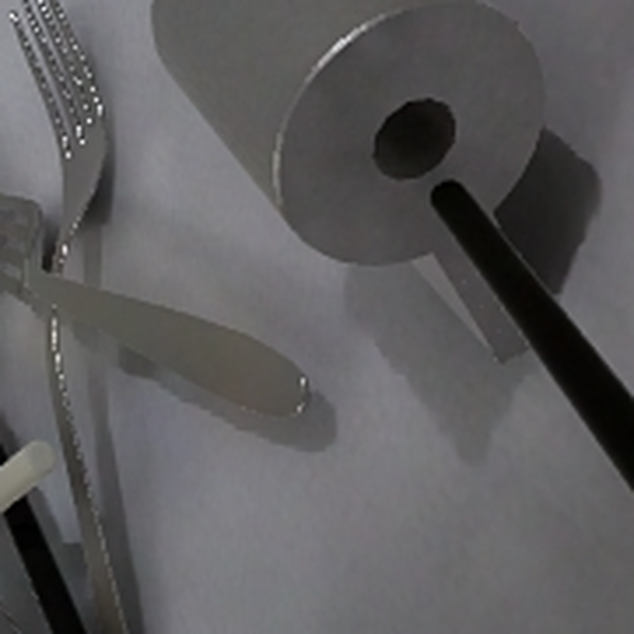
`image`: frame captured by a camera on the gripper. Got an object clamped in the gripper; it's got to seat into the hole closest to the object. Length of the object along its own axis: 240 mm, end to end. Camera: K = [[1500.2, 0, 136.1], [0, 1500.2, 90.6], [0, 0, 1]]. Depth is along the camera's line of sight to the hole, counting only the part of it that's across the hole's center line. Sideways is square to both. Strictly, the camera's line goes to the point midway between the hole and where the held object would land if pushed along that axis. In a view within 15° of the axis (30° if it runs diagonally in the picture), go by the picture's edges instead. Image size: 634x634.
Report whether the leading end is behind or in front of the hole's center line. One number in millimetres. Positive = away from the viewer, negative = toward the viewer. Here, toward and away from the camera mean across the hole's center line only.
7

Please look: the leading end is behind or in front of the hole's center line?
behind

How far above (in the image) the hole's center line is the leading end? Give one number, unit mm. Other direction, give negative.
-2

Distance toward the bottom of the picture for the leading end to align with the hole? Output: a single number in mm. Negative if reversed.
-2

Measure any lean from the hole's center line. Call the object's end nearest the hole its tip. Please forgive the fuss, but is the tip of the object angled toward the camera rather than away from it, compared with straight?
No

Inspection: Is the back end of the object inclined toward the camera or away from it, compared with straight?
The back end is inclined 7° toward the camera.
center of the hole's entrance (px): (414,139)
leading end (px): (445,193)
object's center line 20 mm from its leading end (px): (515,286)
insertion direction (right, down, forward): [-0.33, -0.45, 0.83]
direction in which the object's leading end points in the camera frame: [-0.19, -0.43, 0.88]
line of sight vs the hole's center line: 42 deg
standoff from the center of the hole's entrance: 3 mm
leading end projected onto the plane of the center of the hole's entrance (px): (433,181)
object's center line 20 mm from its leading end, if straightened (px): (539,288)
